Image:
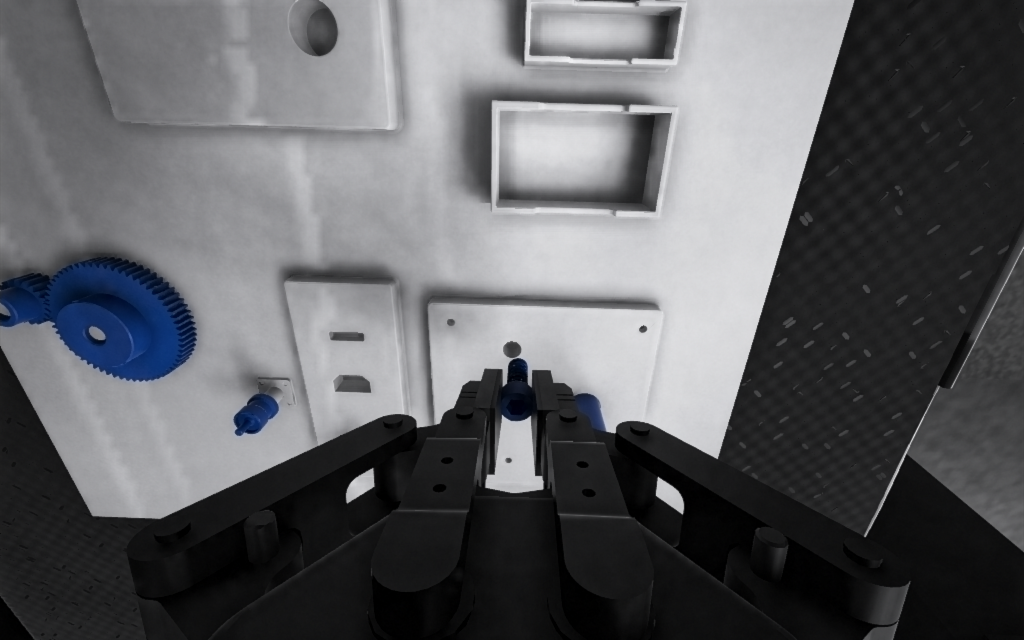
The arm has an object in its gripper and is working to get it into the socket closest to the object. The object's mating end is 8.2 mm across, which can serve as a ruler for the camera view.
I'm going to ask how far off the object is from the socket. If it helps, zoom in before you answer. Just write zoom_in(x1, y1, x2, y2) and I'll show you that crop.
zoom_in(450, 300, 590, 440)
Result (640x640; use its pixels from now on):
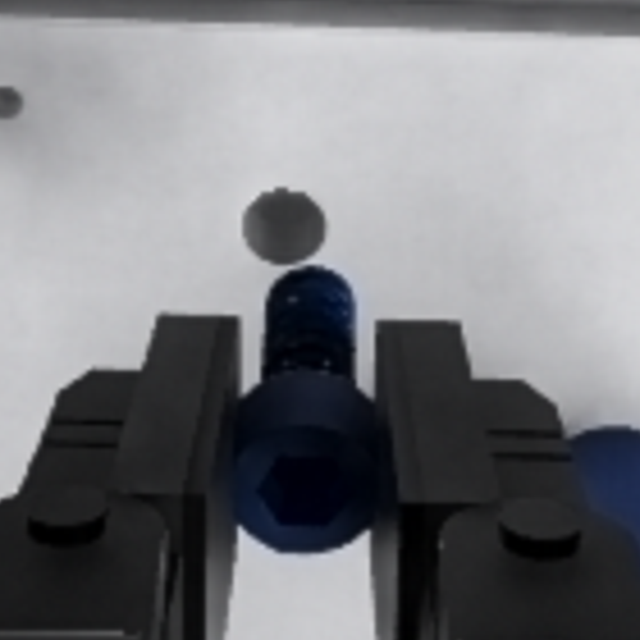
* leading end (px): [310, 302]
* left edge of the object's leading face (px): [265, 301]
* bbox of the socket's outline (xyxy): [241, 190, 325, 264]
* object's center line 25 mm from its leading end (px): [305, 467]
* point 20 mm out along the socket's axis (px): [279, 327]
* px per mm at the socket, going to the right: 9.4
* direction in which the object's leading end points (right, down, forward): [0.03, -0.43, 0.90]
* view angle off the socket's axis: 28.5°
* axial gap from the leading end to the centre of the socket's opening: 26 mm
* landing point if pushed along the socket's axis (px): [312, 176]
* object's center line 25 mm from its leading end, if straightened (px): [307, 462]
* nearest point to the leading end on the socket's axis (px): [277, 359]
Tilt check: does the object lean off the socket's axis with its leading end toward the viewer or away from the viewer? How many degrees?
toward, 1.1°
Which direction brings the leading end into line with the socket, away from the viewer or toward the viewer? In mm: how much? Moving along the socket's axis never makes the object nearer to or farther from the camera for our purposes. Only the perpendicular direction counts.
away, 6 mm
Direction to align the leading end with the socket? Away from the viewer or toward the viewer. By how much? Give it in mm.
away, 6 mm
